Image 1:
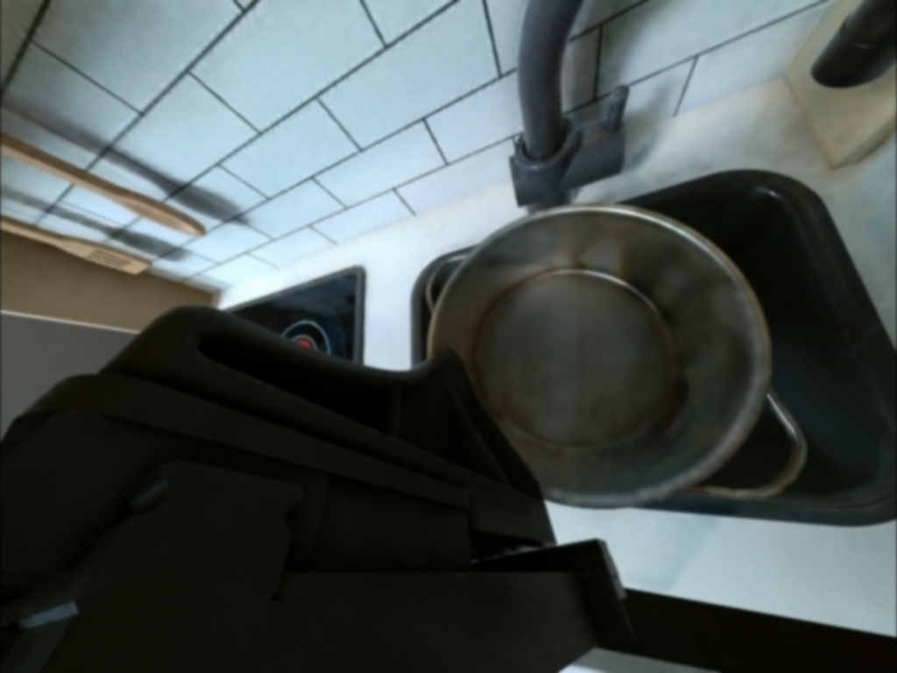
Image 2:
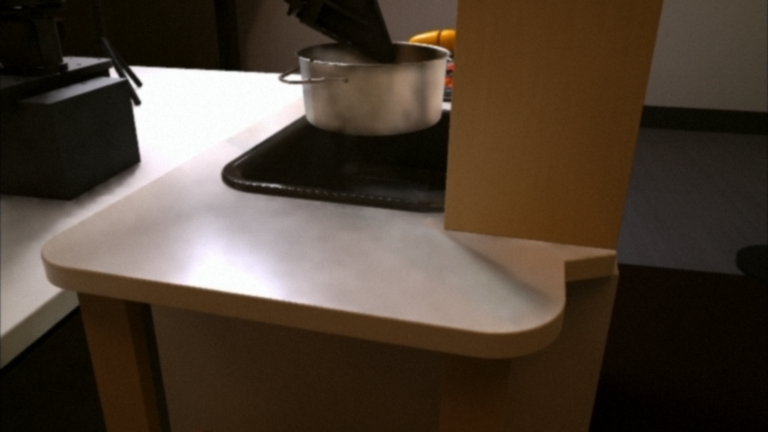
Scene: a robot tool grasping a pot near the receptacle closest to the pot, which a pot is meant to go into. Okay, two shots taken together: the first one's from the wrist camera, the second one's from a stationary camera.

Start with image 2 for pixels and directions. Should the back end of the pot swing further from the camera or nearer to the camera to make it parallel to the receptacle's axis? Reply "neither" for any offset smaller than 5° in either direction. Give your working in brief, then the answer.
If it were straight, the pot would be seen about 76° from end-on
It's seen about 76° from end-on
Its back end leans 76 - 76 = 0°
=> neither
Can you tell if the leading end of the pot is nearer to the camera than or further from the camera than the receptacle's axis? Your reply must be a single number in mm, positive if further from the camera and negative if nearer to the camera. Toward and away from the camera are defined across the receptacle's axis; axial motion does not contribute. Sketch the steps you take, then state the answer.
Lower end at (373, 118), receptacle at (381, 140)
Gap along the axis ≈ 14.9 mm
Pushed straight in, it lands at (373, 136)
Its miss has a component of 4.1 px further from the camera
Scale that way ≈ 0.35 px/mm
Offset = 4.1 / 0.35 = 11.7 mm
=> 11.7
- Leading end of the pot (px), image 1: (561, 356)
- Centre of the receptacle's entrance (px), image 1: (576, 343)
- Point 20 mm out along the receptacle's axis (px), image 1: (577, 336)
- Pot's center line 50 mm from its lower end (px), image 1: (558, 341)
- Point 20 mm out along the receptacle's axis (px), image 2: (381, 115)
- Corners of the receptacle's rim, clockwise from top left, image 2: (218, 176), (332, 102), (496, 114), (463, 203)
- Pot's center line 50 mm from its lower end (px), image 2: (373, 55)
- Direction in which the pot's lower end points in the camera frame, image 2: [0.00, 0.92, 0.40]
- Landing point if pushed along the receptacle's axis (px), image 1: (562, 359)
